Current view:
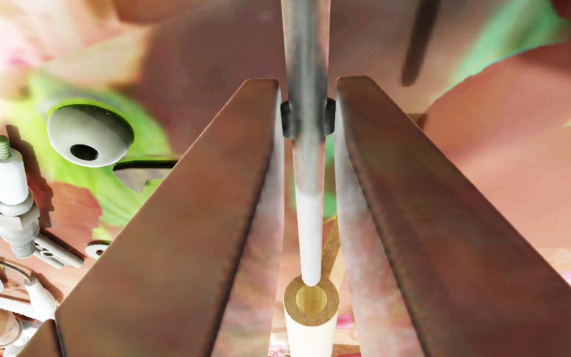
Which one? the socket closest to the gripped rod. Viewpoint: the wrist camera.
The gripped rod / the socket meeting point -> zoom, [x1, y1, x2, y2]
[260, 230, 380, 350]
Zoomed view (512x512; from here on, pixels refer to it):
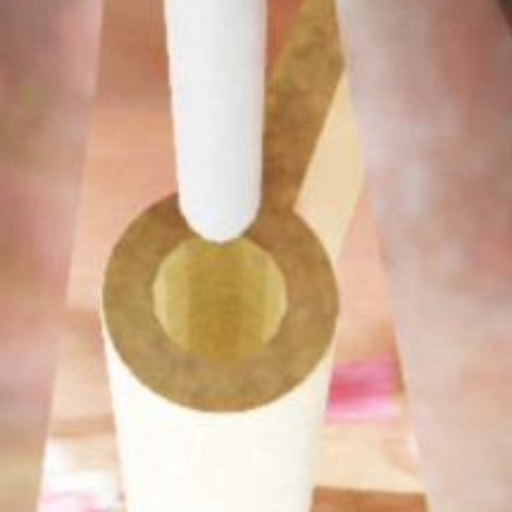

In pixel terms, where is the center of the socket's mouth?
(219, 295)

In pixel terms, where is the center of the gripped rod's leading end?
(219, 219)

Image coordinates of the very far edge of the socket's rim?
(220, 231)

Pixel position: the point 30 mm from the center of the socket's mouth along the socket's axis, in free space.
(221, 91)

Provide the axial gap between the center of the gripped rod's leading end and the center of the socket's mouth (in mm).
12.6 mm

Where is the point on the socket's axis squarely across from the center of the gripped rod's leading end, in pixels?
(220, 220)

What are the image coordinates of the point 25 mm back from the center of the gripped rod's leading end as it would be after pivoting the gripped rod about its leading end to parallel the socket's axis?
(221, 22)

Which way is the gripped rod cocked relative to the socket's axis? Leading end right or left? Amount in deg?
right, 0.5°

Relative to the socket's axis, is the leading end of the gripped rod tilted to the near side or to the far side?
far side

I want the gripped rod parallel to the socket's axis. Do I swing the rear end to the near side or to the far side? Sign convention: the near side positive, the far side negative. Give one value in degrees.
-4.4
